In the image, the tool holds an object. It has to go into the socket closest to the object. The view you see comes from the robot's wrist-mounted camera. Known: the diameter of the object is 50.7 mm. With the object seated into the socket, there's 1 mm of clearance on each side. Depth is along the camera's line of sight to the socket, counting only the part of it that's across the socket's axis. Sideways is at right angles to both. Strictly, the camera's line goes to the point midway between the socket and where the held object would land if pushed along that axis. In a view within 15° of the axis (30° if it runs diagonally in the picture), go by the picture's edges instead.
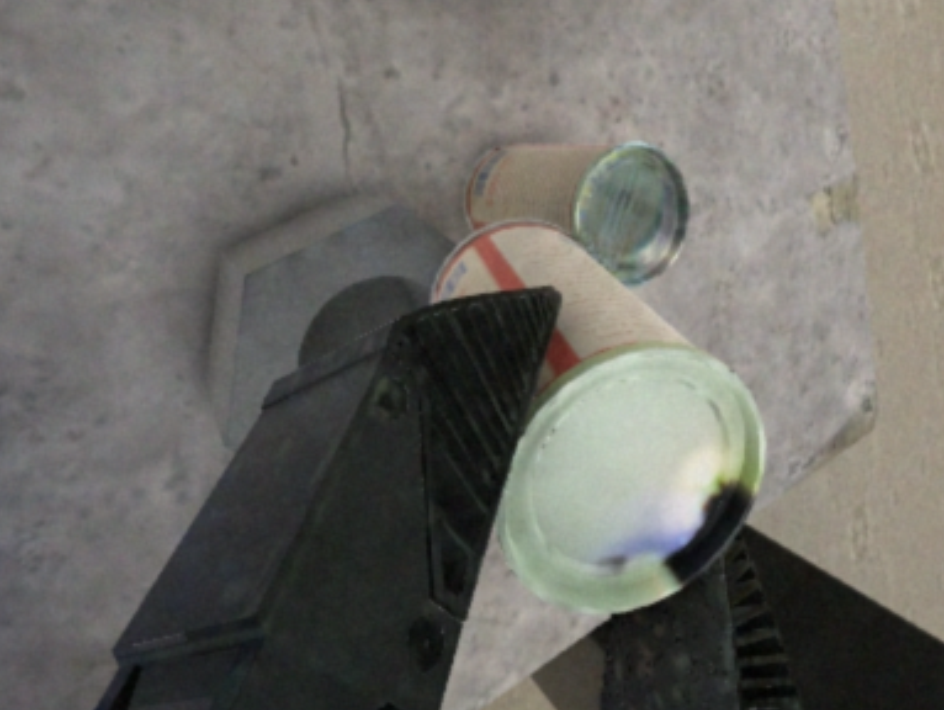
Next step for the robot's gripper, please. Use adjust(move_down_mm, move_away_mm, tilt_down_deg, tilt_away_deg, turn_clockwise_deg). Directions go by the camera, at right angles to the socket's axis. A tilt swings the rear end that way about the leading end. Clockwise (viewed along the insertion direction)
adjust(34.0, -8.1, -15, 8, 0)
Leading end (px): [516, 301]
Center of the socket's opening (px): [382, 355]
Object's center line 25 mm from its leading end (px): [540, 336]
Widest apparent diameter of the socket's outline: 172 px
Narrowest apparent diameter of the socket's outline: 146 px
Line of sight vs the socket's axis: 25 degrees
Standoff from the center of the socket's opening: 44.0 mm
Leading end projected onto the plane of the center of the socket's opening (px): [455, 277]
